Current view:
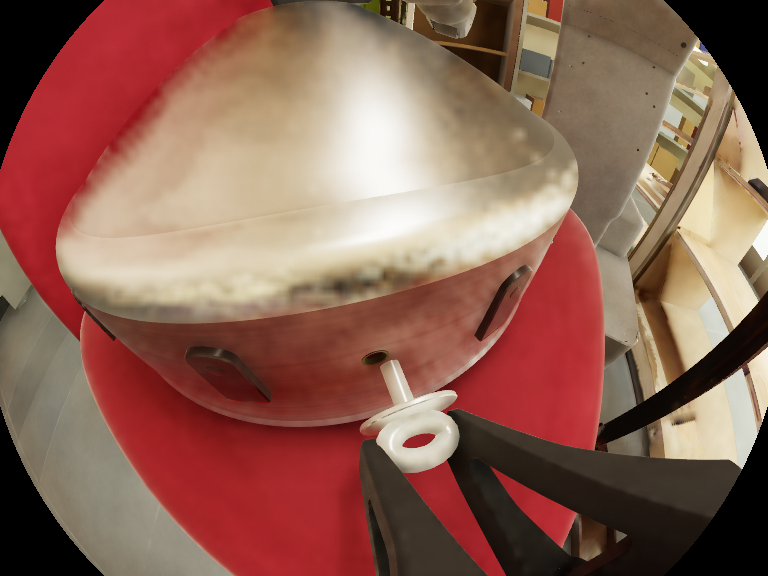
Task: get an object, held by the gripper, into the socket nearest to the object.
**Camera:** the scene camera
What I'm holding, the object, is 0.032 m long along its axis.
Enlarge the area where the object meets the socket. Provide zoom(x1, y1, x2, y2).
zoom(320, 330, 480, 490)
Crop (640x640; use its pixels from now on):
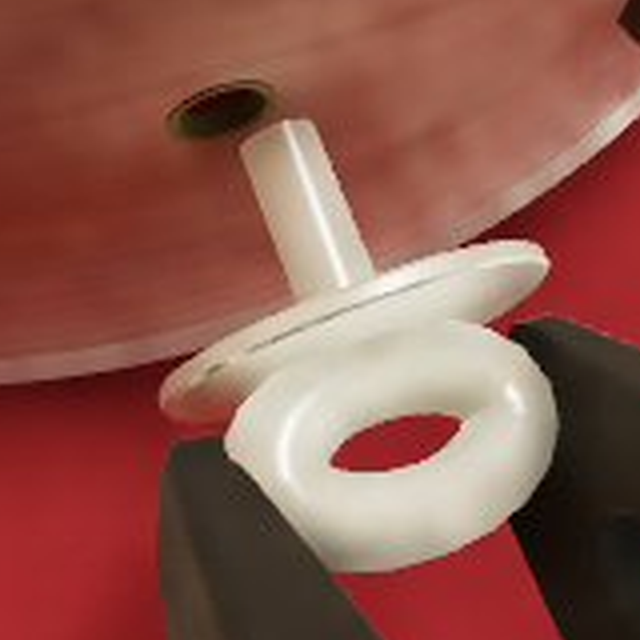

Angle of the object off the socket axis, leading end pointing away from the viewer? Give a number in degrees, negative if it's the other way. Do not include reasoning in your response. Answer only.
0

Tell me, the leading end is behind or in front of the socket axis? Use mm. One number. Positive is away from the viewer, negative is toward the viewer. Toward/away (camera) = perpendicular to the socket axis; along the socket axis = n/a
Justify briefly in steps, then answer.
Leading end at (277, 138), socket at (222, 114)
Gap along the axis ≈ 1.5 mm
Pushed straight in, it lands at (270, 120)
Its miss has a component of 21.7 px away from the viewer
Scale that way ≈ 5.65 px/mm
Offset = 21.7 / 5.65 = 3.8 mm
So: 3.8
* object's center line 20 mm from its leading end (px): (379, 396)
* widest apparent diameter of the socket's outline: 91 px
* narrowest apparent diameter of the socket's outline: 37 px
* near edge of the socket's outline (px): (214, 96)
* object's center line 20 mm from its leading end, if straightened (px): (376, 397)
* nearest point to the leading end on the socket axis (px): (228, 133)
